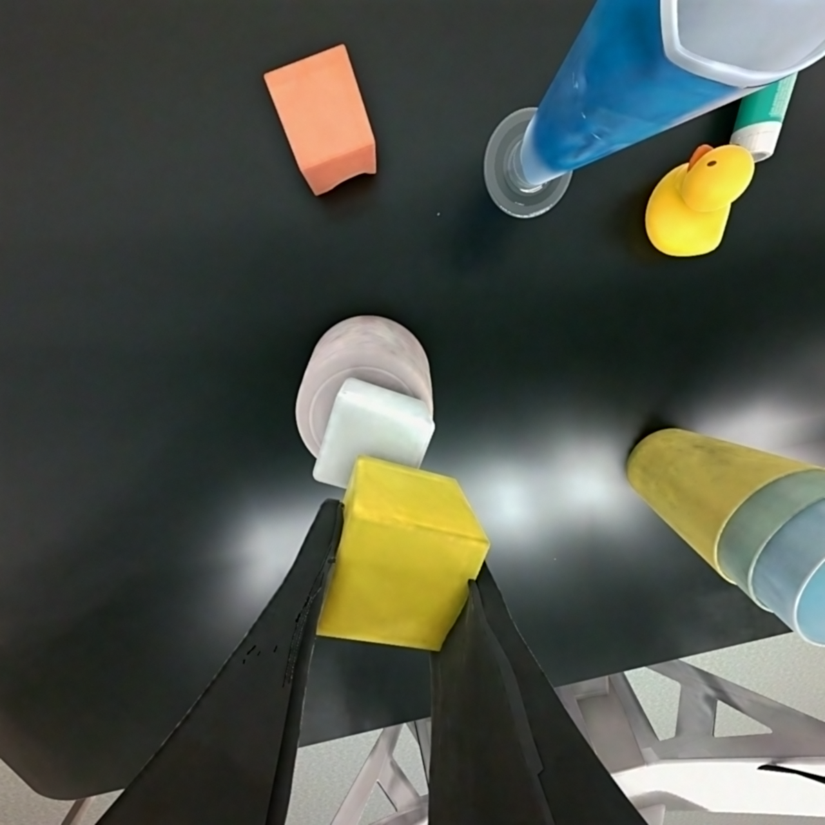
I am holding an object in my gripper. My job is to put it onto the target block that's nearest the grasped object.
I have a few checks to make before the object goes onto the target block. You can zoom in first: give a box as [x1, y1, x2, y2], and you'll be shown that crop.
[270, 310, 590, 630]
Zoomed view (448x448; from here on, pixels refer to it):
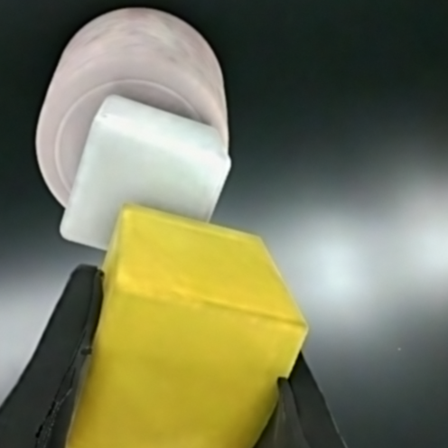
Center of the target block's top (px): (145, 202)
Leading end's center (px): (171, 282)
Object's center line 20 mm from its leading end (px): (178, 338)
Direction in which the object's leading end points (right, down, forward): [-0.12, -0.27, 0.96]
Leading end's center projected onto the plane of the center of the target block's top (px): (171, 274)
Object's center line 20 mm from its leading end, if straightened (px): (175, 342)
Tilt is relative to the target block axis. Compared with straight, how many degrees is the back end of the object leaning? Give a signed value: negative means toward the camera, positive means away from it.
-2.8°
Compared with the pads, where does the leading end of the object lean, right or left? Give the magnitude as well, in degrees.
0.1 degrees left
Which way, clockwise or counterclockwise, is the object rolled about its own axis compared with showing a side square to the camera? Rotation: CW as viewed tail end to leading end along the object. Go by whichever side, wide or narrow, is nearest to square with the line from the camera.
Clockwise
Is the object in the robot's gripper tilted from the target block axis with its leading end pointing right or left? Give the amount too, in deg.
1.6 degrees left
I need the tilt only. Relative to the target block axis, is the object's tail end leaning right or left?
Right
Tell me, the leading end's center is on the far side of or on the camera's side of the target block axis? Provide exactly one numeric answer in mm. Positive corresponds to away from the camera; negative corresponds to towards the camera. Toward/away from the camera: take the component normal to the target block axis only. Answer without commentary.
20
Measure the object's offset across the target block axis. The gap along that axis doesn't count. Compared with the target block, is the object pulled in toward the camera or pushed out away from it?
Pushed out
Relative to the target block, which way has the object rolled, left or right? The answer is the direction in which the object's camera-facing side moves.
Left
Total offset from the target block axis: 21 mm
